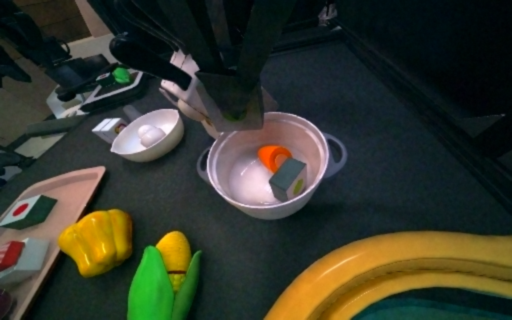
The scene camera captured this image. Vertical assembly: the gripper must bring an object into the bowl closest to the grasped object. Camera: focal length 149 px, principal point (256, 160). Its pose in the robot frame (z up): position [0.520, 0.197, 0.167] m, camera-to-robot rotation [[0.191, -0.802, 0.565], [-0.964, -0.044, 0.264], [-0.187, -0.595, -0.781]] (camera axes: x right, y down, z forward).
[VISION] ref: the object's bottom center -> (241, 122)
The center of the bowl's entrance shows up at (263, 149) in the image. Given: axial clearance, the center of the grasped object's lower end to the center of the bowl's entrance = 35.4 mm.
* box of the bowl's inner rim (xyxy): [208, 113, 326, 206]

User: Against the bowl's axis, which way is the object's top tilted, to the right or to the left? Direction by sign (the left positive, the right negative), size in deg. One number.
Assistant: -2

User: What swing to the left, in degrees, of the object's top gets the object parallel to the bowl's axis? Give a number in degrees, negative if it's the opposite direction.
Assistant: 2
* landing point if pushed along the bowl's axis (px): (250, 150)

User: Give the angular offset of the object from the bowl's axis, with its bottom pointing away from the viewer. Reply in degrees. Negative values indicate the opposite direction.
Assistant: 1

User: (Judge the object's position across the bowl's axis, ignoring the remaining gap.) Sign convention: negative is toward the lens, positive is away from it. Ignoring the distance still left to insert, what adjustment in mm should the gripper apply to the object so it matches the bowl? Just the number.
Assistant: -3

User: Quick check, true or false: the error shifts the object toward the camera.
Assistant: False

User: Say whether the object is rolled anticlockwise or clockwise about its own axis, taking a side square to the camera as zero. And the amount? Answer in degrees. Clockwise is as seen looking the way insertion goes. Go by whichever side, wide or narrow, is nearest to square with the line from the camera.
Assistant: clockwise, 18°
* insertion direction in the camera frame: [0.19, 0.60, 0.78]
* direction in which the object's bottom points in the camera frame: [0.16, 0.59, 0.79]

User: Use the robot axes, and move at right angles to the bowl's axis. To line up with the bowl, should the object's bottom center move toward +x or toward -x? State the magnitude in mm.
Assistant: +x, 2 mm
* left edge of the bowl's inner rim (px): (208, 165)

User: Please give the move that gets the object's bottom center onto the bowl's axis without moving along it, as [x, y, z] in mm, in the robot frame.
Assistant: [1.8, -12.5, 0.0]

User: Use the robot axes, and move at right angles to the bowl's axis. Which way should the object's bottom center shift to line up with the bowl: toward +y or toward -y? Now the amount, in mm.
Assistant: -y, 13 mm

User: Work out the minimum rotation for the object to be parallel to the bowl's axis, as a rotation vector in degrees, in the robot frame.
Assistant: [-2, 0, 0]
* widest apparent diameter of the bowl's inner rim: 119 px
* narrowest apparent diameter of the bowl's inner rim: 91 px
